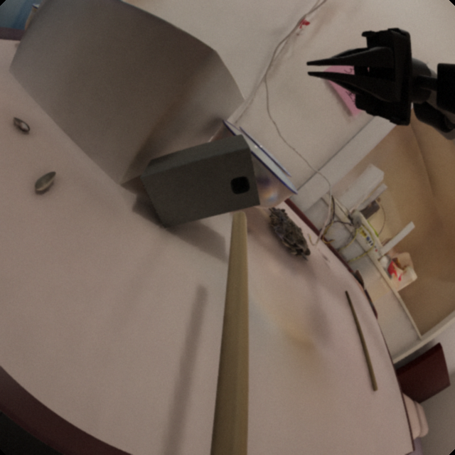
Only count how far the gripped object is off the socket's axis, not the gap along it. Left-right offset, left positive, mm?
5 mm
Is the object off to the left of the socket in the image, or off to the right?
It's off to the left.
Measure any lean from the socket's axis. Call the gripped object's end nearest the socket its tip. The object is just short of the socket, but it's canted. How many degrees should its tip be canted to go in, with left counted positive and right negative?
+6°
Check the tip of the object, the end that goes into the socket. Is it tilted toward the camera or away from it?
Away from it
